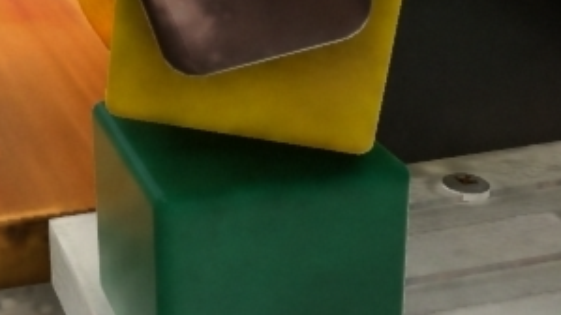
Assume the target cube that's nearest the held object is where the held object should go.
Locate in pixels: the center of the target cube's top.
(237, 126)
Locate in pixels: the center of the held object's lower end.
(237, 89)
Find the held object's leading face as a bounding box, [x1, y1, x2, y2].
[100, 33, 372, 161]
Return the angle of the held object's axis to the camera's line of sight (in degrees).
66.9 deg
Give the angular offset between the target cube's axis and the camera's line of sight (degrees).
65.6 deg
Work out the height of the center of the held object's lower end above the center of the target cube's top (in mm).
2.9 mm
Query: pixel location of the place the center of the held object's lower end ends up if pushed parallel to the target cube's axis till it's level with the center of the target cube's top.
(237, 110)
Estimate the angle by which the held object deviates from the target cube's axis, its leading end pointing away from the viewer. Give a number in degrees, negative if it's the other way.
+0.8
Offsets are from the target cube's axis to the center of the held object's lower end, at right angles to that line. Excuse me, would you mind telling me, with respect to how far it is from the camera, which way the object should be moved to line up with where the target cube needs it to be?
Nearer the camera
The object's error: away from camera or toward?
Away from the camera.
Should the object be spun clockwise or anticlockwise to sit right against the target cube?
anticlockwise
